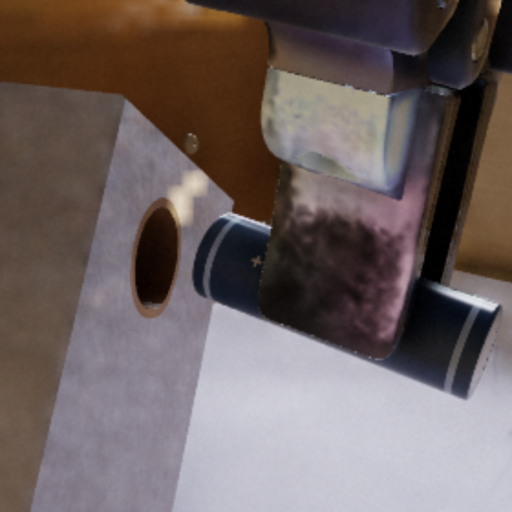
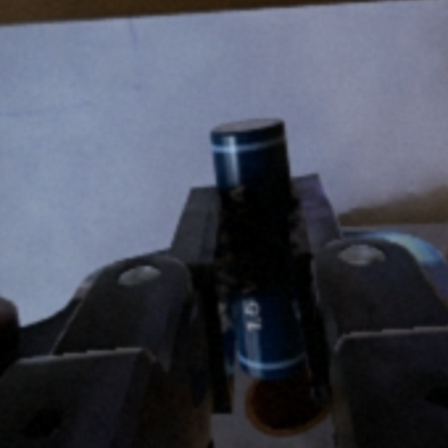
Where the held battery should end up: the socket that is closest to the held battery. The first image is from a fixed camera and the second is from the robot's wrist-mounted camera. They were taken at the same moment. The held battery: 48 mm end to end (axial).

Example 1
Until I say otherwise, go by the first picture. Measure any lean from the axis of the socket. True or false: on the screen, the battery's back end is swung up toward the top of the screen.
False

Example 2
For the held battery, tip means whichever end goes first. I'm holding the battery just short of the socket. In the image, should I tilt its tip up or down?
Down

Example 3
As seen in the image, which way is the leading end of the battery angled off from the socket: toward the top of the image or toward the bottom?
top

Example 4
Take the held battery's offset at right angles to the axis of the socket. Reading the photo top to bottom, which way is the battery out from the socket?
Toward the top

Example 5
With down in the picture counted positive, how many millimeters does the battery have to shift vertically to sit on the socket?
2 mm

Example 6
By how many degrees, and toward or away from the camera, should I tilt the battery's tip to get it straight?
9.4 degrees, toward the camera.

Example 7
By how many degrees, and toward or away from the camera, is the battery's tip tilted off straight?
9.4 degrees, away from the camera.
